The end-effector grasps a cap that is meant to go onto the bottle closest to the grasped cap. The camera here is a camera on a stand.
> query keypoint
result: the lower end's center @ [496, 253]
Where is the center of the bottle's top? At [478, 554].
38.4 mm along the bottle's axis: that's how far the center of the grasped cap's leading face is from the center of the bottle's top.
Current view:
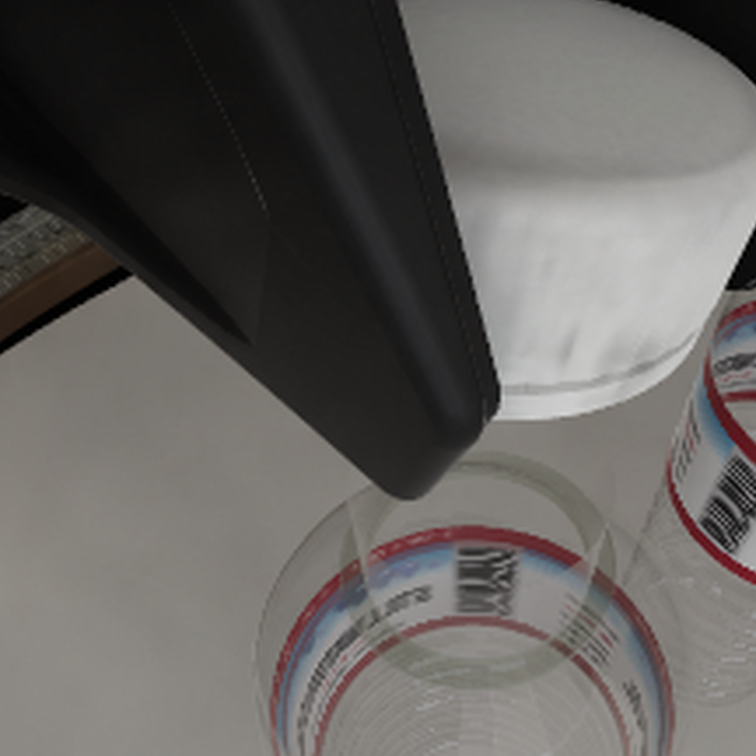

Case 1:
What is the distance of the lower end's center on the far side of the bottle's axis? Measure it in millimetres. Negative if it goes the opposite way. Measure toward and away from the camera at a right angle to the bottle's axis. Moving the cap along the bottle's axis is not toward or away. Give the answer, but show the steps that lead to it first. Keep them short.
Lower end at [496, 253], bottle at [478, 554]
Gap along the axis ≈ 38.4 mm
Pushed straight on, it lands at [480, 553]
Its miss has a component of 1.0 px away from the camera
Scale that way ≈ 7.98 px/mm
Offset = 1.0 / 7.98 = 0.1 mm
Answer: +0.1
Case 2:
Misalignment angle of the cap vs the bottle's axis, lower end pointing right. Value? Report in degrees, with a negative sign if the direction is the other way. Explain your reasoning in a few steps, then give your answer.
Lower end at [496, 253]
10 mm back along its center line: [518, 131]
If it were straight, that would be at [507, 123]
The difference has a component of 12.3 px right
At about 18.06 px/mm, that's 12.3 / 18.06 = 0.7 mm
Its back end leans asin(0.7 / 10) = 4° that way, so its lower end points left
Answer: -4
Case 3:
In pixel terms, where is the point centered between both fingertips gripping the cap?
[665, 326]
